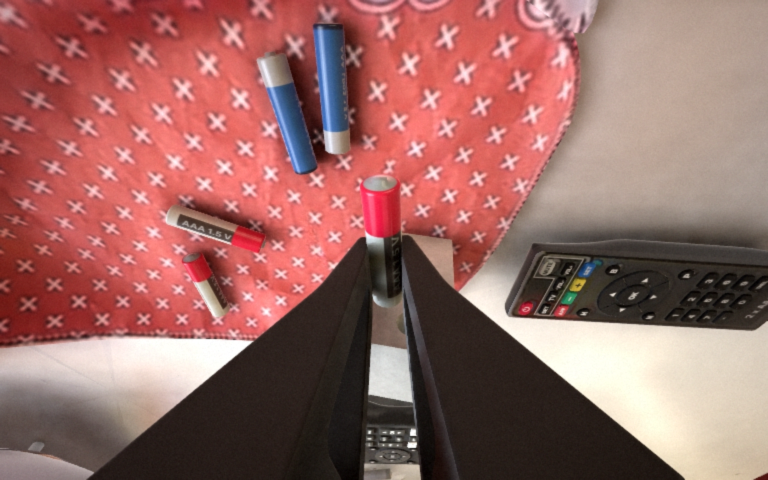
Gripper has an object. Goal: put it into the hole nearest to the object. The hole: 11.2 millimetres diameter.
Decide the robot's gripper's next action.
Tilt the object's tail end 7° right and 4° farther from the camera, pivoting on its leading end. Move the object 9.6 mm right. Then slide it straight in.
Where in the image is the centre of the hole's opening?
(411, 323)
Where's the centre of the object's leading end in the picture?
(388, 296)
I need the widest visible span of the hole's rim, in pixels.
32 px
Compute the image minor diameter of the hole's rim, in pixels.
25 px
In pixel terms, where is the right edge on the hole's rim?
(427, 326)
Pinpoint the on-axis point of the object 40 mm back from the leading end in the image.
(380, 193)
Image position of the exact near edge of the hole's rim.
(410, 336)
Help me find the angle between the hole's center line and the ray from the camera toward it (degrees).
39°
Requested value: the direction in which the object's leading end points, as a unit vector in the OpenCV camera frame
[0.05, 0.78, 0.63]
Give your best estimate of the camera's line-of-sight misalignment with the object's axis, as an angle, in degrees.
41°
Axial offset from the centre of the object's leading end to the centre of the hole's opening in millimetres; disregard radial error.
12.1 mm
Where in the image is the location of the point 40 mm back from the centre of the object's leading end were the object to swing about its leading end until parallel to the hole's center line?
(400, 190)
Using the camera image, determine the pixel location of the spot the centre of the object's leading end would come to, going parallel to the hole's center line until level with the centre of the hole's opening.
(385, 319)
